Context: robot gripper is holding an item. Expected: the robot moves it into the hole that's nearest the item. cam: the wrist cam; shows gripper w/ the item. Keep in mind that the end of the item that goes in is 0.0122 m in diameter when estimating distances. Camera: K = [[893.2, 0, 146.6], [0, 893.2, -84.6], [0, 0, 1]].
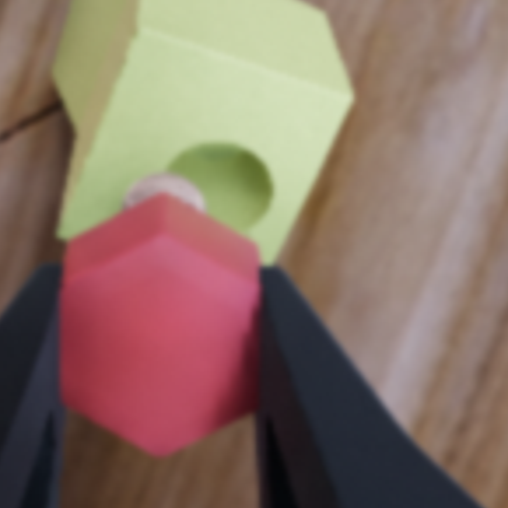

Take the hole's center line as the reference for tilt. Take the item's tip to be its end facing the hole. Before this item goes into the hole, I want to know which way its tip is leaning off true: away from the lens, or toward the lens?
Away from the lens

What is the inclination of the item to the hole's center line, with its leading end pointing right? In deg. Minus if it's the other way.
-1

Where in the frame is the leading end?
(163, 210)

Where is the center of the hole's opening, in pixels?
(216, 190)

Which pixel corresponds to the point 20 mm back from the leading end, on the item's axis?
(162, 283)

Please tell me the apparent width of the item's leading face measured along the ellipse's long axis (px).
85 px

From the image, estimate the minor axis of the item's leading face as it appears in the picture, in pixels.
80 px

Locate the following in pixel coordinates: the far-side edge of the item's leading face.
(164, 250)

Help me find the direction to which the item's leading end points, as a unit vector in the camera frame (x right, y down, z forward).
[0.03, -0.12, 0.99]

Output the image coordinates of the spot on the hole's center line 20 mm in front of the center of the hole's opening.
(222, 286)

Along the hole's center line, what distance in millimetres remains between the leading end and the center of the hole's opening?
4.4 mm

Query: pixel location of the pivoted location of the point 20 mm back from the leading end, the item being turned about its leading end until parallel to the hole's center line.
(160, 313)

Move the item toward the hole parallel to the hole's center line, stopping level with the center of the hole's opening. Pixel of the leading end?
(164, 191)

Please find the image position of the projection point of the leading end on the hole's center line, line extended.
(218, 209)
